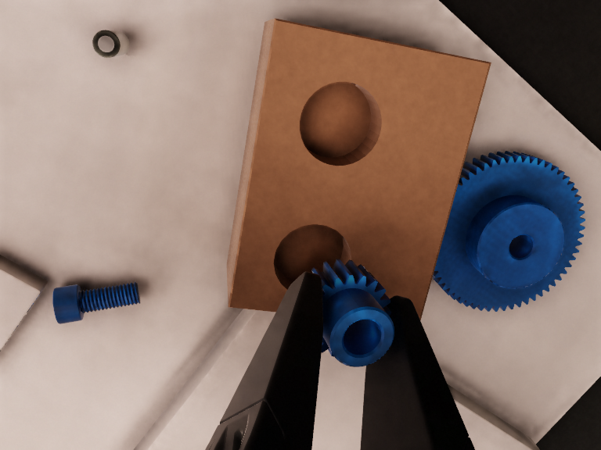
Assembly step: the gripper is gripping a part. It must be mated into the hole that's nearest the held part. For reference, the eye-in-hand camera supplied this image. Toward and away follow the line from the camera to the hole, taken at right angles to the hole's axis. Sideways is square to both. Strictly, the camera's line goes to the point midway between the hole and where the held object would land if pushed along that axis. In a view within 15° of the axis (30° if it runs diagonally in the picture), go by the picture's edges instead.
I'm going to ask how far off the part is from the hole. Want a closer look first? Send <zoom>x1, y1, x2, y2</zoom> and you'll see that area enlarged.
<zoom>240, 180, 440, 380</zoom>
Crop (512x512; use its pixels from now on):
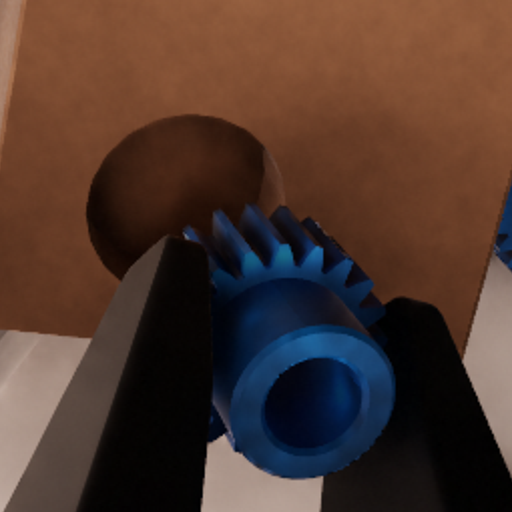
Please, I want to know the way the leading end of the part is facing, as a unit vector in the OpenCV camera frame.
[-0.24, -0.31, 0.92]
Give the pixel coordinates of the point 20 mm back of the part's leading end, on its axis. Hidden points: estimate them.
(313, 403)
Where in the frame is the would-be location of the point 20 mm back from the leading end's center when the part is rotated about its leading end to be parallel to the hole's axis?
(290, 403)
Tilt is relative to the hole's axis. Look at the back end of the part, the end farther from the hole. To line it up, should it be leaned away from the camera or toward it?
Toward it
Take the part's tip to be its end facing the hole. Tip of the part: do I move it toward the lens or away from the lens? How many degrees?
Away from the lens, 3°
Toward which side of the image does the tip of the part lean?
Left
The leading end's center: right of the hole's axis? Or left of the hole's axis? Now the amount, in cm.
right, 0.2 cm
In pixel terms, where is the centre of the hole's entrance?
(186, 209)
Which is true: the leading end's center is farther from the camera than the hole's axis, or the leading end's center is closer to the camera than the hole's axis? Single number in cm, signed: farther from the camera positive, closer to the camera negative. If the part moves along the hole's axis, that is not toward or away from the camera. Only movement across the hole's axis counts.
-0.2
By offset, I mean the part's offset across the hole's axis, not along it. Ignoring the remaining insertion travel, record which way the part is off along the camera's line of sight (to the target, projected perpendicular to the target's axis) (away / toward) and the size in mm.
Toward, 2 mm
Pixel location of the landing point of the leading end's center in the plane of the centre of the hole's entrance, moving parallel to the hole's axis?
(193, 189)
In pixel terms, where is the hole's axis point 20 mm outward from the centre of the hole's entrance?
(216, 278)
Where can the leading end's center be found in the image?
(245, 303)
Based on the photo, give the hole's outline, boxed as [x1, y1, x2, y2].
[86, 114, 285, 300]
